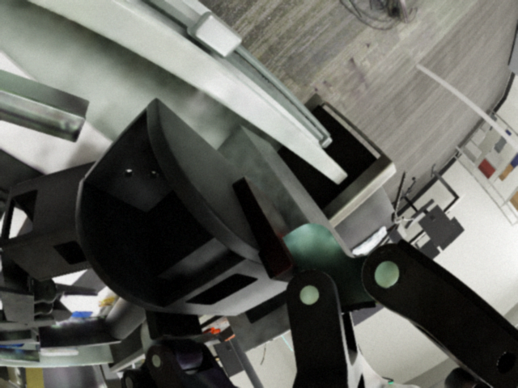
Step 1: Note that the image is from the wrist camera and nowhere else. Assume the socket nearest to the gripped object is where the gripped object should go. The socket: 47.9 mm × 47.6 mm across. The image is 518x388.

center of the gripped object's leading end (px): [255, 258]
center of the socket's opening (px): [260, 266]
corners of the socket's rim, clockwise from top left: [217, 254], [270, 204], [318, 281], [250, 324]
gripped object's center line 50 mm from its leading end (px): [185, 228]
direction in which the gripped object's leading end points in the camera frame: [0.47, 0.41, 0.78]
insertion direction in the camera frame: [0.59, 0.21, 0.78]
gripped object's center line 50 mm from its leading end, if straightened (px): [170, 255]
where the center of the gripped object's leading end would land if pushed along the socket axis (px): [262, 258]

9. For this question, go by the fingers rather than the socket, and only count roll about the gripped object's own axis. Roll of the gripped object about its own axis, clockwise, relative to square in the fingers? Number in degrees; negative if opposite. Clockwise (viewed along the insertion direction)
0

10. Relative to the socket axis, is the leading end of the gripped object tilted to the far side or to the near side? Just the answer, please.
far side

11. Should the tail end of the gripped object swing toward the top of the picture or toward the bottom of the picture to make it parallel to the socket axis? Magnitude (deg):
down, 11 degrees

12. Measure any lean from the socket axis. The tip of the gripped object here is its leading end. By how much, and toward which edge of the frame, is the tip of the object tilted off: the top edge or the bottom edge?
11° toward the bottom edge

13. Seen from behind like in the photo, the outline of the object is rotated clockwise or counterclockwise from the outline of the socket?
clockwise

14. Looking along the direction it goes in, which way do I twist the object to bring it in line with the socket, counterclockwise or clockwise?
Twist it 2° counterclockwise.

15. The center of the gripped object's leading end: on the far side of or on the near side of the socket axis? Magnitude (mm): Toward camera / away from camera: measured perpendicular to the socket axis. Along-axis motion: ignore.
near side, 1.7 mm

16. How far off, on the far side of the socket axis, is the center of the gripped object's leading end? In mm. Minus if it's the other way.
-1.7
